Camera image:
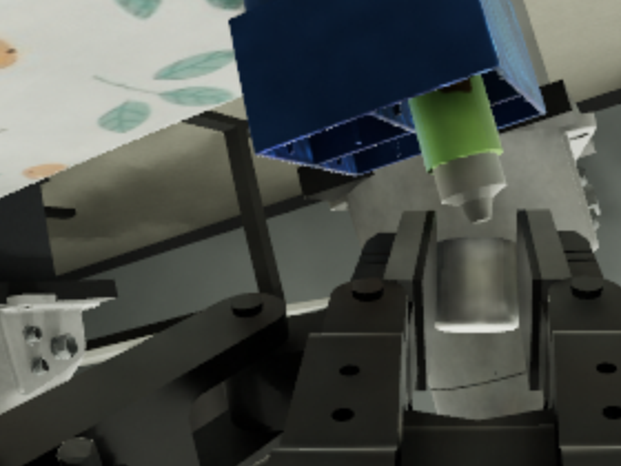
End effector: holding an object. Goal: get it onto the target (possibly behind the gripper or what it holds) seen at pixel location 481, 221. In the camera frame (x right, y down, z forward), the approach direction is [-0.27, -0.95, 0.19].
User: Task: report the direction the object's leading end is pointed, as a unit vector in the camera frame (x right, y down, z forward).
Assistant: [0.00, -0.95, 0.32]

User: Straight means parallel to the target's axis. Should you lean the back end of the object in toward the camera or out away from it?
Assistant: away

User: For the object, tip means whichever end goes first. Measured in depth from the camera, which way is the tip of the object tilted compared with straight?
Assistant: Away from the camera

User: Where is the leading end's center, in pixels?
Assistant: [476, 244]

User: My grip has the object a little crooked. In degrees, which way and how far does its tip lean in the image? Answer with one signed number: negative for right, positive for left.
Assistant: -15°

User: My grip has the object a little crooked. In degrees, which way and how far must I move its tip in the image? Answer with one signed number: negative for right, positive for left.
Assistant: 15°

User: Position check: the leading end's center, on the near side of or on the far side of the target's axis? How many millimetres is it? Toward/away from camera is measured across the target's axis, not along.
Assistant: Hard to tell from this view: probably between 25.0 mm to the near side and 1.0 mm to the near side. A closer look or another angle would help.

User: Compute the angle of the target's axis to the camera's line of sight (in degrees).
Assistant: 85

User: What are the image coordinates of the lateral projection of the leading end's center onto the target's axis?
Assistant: [487, 242]

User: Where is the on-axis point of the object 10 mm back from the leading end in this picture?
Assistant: [476, 290]

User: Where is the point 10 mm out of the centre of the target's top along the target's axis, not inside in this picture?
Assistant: [493, 264]

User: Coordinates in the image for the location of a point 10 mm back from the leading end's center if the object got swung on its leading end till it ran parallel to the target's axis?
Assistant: [488, 289]

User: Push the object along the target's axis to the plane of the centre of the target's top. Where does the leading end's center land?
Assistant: [469, 222]
